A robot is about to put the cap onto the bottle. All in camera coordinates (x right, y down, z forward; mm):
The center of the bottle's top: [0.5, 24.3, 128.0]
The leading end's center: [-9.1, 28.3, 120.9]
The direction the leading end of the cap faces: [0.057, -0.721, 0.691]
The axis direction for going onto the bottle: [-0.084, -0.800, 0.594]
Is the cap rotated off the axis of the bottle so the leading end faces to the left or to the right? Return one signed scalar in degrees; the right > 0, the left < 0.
8
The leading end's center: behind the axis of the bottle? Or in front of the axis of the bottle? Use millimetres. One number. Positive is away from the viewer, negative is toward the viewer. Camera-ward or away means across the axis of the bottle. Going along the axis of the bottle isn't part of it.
-3.4
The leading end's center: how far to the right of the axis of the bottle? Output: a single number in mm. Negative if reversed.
-10.3
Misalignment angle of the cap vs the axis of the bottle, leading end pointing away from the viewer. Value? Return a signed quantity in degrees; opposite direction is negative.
7
